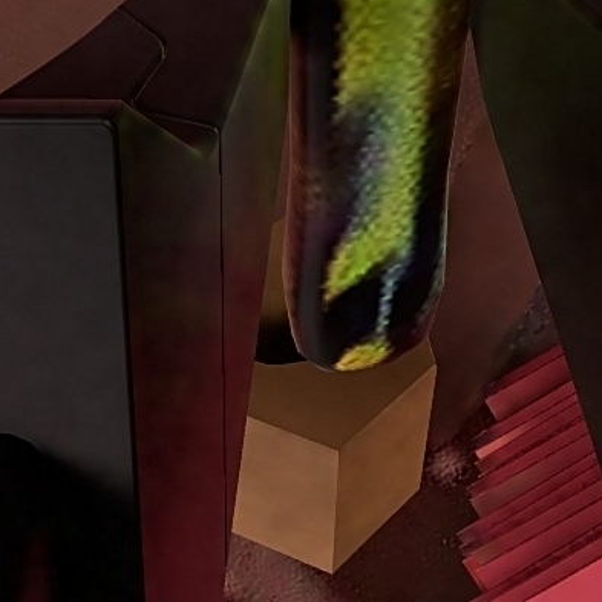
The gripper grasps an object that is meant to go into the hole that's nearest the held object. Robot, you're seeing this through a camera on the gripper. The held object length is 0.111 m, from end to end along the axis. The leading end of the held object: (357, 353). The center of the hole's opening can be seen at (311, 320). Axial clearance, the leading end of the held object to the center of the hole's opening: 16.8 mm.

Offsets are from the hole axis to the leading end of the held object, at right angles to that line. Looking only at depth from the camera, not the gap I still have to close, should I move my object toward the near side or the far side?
Toward the far side.

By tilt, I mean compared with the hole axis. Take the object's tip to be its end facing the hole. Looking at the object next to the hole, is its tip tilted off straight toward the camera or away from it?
Its tip is tilted off toward the camera.

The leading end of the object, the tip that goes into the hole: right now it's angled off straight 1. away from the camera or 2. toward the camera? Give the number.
2

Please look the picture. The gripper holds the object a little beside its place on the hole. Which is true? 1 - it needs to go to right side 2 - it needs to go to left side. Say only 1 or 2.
2

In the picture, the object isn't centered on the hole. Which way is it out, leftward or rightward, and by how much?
Rightward, 6.6 mm
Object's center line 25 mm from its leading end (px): (366, 221)
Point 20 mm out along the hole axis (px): (312, 238)
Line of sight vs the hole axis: 31 deg
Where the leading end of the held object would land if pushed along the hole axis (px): (353, 420)
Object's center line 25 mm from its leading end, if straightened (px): (365, 234)
